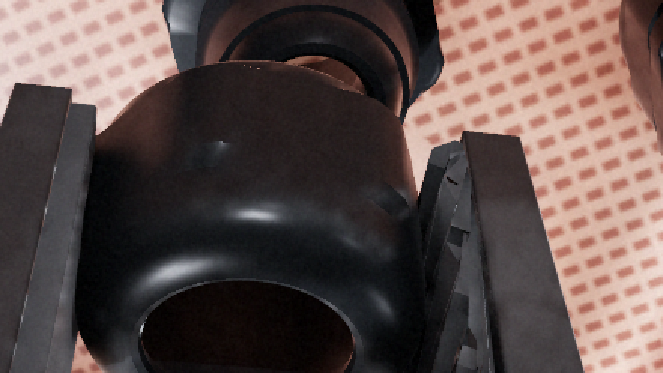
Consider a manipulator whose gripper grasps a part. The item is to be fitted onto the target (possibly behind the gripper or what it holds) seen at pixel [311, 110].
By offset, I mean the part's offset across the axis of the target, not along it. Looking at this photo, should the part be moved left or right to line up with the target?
It should be moved right.
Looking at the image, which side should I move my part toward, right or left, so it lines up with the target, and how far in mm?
Right, 7.9 mm
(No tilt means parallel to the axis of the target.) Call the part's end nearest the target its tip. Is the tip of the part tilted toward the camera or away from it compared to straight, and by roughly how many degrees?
Toward the camera, 16°
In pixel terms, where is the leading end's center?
(253, 176)
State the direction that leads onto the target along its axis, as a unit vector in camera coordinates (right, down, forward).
[0.04, -0.42, 0.90]
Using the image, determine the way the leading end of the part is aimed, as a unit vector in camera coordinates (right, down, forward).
[0.06, -0.66, 0.75]
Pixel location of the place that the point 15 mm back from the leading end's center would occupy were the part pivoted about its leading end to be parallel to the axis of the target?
(254, 242)
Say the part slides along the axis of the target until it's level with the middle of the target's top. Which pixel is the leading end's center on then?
(253, 110)
